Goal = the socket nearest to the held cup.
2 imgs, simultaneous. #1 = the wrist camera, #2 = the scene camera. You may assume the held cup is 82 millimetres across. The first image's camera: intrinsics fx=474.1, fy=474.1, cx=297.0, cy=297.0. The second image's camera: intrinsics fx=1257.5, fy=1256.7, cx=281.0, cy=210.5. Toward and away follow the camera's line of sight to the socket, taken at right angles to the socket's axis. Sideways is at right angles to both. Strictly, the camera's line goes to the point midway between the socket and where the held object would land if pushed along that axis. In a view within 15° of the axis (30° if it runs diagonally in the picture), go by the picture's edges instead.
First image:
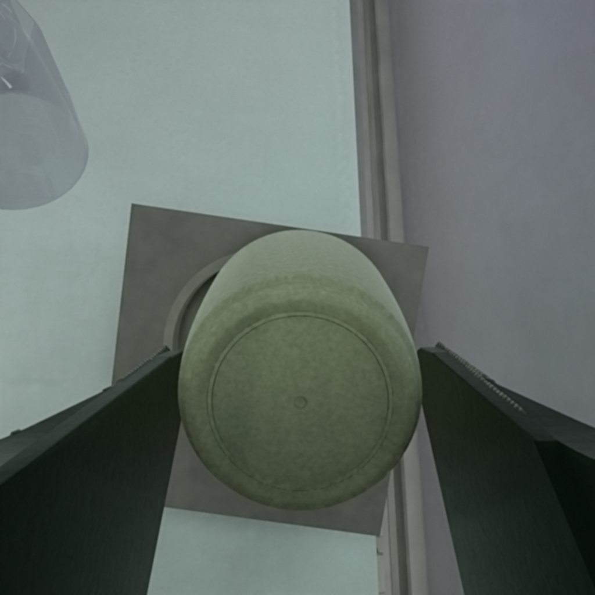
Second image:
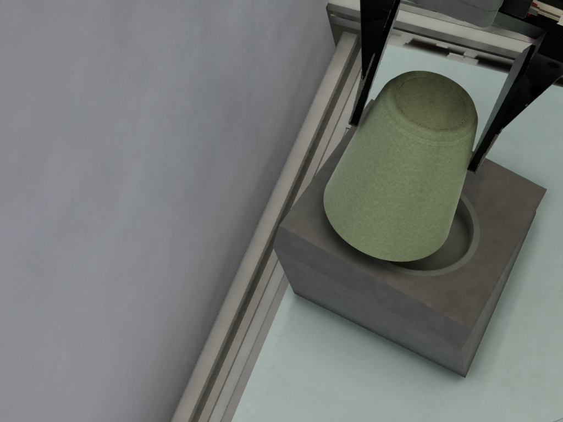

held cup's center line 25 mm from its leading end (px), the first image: (299, 338)
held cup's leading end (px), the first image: (299, 326)
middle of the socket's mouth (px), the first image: (263, 349)
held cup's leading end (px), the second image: (386, 210)
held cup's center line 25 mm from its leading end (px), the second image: (397, 184)
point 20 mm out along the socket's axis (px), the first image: (259, 359)
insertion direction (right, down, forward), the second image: [-0.19, 0.62, 0.76]
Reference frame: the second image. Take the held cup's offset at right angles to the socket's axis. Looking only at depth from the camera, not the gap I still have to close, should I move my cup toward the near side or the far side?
Toward the far side.
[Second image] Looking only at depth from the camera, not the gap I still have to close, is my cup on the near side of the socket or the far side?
It's on the near side.
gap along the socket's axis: 11.9 mm
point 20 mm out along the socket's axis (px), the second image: (419, 198)
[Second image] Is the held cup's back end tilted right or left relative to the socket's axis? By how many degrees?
0 deg
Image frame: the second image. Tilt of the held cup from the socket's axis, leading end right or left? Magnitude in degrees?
0 deg
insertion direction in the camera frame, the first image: [0.00, -0.09, 1.00]
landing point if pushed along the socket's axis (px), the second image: (382, 222)
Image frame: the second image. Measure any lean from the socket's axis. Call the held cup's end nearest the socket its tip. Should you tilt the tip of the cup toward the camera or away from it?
away
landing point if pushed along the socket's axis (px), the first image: (299, 322)
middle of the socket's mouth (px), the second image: (411, 218)
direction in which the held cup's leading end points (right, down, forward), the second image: [-0.20, 0.64, 0.74]
